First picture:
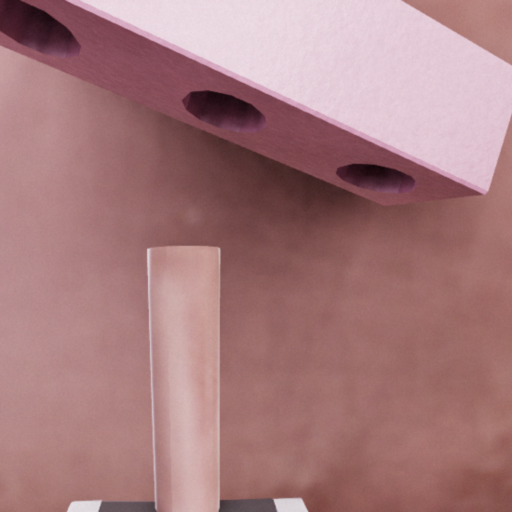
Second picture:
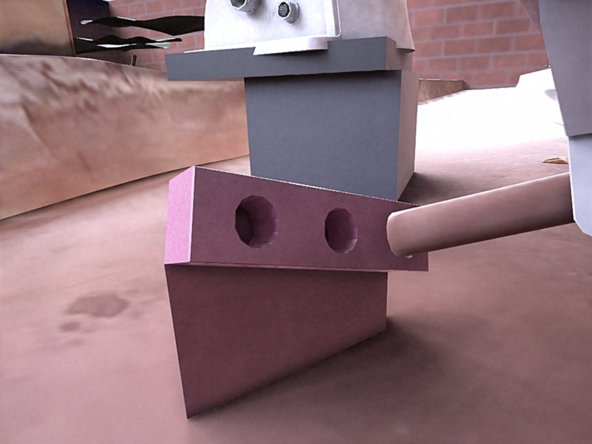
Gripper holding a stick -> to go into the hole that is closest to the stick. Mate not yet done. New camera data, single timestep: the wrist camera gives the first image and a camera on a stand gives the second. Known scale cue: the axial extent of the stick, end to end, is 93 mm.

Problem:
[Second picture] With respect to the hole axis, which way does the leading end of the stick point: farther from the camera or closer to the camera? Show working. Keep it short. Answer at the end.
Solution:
If it were straight, the stick would be seen about 48° from end-on
It's seen about 65° from end-on
Its rear end leans 65 - 48 = 17° farther from the camera, so its leading end points closer to the camera
=> closer
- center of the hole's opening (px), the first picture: [224, 113]
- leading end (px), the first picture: [183, 248]
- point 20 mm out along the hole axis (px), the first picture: [187, 236]
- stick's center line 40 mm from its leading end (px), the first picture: [186, 493]
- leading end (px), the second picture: [396, 235]
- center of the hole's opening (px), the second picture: [341, 230]
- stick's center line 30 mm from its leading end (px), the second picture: [521, 216]
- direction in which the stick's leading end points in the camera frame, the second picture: [-0.77, 0.16, 0.61]
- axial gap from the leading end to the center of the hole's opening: 21.7 mm
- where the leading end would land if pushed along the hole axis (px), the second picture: [343, 240]
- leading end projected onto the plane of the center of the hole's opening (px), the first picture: [222, 120]
